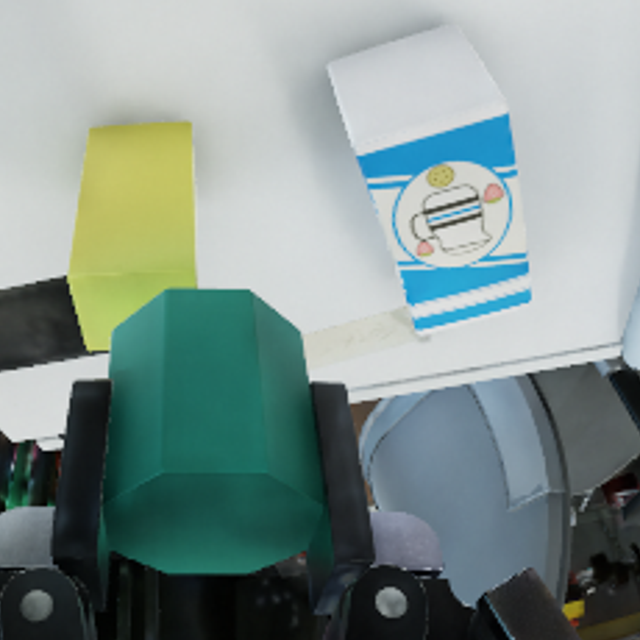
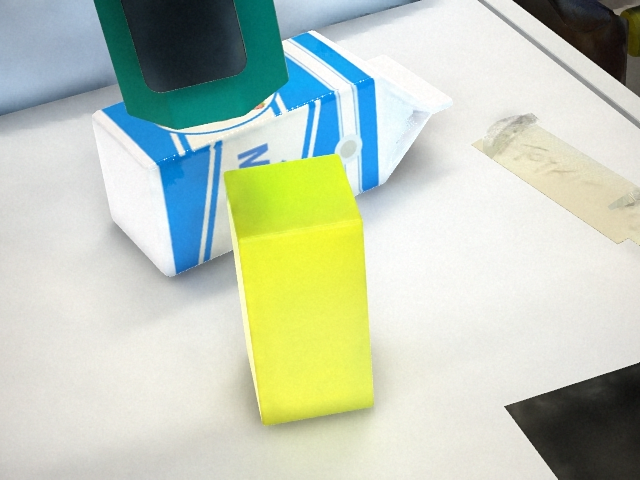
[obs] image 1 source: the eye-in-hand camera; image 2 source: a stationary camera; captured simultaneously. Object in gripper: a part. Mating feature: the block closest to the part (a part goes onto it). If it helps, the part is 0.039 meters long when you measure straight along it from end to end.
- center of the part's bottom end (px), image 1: (207, 355)
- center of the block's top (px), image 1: (137, 314)
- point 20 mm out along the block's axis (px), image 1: (134, 383)
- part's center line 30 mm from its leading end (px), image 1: (210, 483)
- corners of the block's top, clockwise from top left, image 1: (65, 277), (197, 270), (201, 348), (86, 353)
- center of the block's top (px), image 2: (290, 194)
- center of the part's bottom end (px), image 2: (207, 82)
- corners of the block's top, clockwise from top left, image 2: (221, 169), (339, 151), (364, 220), (236, 241)
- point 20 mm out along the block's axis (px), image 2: (283, 122)
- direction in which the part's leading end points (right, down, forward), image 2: [0.16, 0.78, 0.61]
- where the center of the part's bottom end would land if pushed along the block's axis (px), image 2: (218, 166)
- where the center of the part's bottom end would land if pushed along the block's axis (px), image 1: (204, 269)
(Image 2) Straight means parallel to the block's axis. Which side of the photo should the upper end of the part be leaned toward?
The right.
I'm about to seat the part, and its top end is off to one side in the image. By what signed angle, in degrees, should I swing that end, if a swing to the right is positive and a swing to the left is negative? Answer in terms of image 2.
5°
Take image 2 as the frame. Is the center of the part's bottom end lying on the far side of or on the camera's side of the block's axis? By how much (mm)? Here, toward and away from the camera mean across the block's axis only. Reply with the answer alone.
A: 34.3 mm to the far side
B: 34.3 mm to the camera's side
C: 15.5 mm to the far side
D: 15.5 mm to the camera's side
C
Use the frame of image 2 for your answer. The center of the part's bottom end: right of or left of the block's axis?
left
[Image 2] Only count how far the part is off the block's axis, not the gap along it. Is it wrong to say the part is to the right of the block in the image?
Yes
